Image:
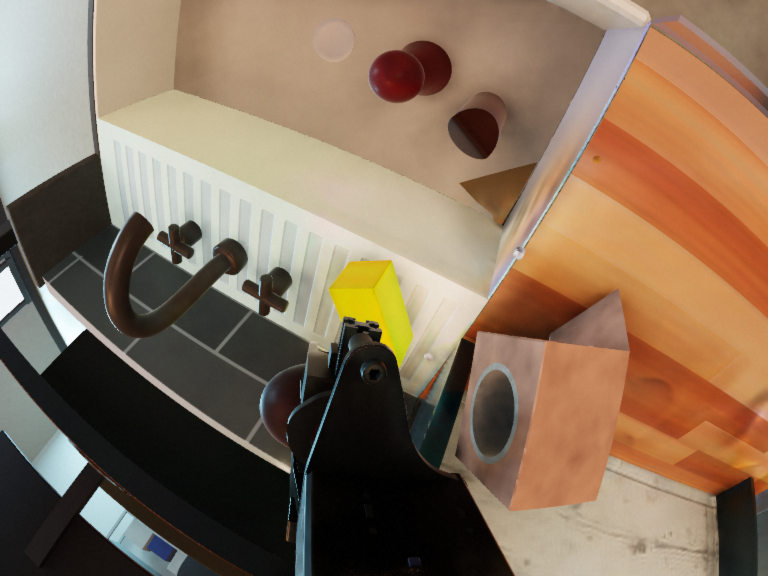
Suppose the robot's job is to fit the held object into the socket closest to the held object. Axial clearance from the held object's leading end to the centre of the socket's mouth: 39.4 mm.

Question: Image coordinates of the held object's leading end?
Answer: (406, 412)

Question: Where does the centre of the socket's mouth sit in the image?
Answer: (491, 413)

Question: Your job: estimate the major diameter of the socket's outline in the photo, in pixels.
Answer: 88 px

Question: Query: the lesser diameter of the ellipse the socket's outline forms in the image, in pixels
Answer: 41 px

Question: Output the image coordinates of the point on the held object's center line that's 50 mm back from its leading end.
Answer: (288, 406)

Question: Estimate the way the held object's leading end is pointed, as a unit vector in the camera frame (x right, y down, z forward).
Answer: [0.98, 0.09, 0.18]

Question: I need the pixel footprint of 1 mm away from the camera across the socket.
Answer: 1.0

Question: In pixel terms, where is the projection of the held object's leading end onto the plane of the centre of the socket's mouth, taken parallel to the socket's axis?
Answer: (488, 417)

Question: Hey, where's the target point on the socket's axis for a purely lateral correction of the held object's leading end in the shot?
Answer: (408, 407)

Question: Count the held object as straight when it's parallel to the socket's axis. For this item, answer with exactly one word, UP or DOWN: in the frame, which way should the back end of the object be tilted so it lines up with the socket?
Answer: UP

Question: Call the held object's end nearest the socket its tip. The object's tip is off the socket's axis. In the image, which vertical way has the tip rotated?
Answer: Up

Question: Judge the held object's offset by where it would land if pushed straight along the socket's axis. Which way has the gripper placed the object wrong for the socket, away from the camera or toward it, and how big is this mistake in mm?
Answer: Away from the camera, 3 mm.

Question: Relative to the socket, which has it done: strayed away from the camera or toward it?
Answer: away

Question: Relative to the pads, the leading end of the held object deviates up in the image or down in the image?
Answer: up

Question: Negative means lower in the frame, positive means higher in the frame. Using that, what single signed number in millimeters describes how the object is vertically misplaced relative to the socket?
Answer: -2 mm
